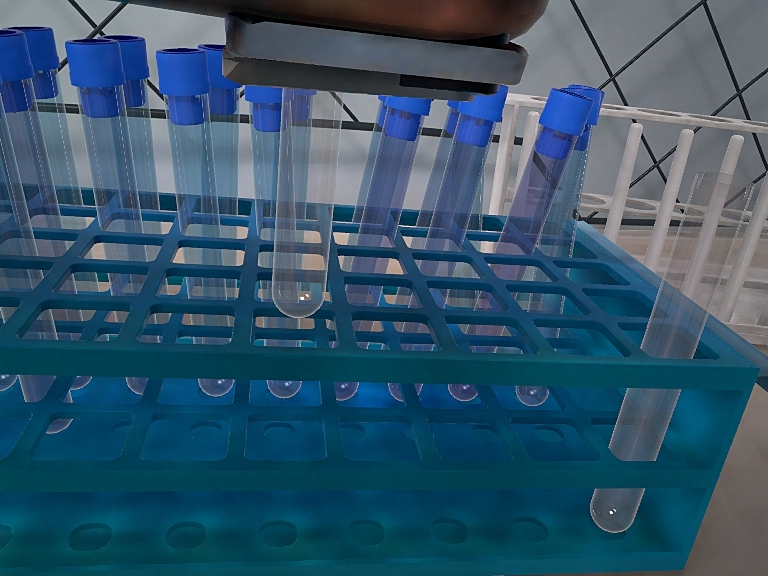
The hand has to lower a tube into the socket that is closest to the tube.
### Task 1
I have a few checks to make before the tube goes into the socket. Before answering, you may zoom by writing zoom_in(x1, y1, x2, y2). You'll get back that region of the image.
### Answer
zoom_in(190, 160, 510, 480)
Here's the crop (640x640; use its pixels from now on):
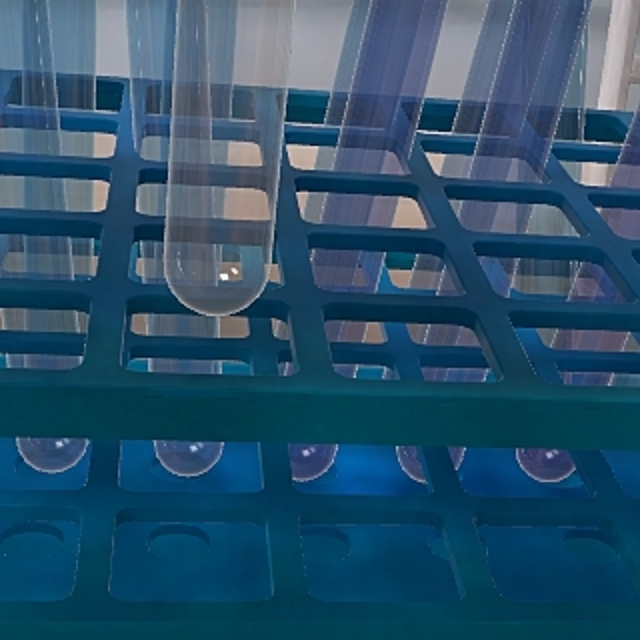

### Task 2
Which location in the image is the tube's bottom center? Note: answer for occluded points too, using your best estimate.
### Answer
[213, 309]

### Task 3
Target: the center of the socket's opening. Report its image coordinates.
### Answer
[209, 333]

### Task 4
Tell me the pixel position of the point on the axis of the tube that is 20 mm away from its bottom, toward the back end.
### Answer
[226, 144]

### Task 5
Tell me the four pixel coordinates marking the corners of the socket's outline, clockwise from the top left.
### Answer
[126, 294], [288, 301], [300, 375], [118, 370]

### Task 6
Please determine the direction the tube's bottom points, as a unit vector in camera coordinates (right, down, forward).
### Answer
[-0.12, 0.89, 0.44]

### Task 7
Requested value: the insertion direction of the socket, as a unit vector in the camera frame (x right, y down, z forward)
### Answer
[-0.11, 0.92, 0.39]

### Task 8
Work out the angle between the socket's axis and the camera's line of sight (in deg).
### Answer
63

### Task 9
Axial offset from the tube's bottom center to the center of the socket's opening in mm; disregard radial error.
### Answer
1.6 mm

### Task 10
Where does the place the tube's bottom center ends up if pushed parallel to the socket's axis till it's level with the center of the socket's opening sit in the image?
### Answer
[212, 322]

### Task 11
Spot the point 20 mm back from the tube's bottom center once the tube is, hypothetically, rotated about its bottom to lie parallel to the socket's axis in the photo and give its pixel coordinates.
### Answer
[224, 140]

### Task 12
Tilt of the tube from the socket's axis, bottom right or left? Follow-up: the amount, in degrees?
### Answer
1° left

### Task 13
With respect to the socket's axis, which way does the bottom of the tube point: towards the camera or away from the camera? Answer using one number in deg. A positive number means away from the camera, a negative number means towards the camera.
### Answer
+3

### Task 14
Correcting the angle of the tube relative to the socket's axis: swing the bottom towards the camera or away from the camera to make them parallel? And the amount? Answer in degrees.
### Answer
3° towards

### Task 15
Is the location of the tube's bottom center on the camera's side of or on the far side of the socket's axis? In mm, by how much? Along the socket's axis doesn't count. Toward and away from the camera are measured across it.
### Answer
2.9 mm to the far side

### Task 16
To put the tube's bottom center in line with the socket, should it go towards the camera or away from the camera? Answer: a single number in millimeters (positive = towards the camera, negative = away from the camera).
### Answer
+2.9
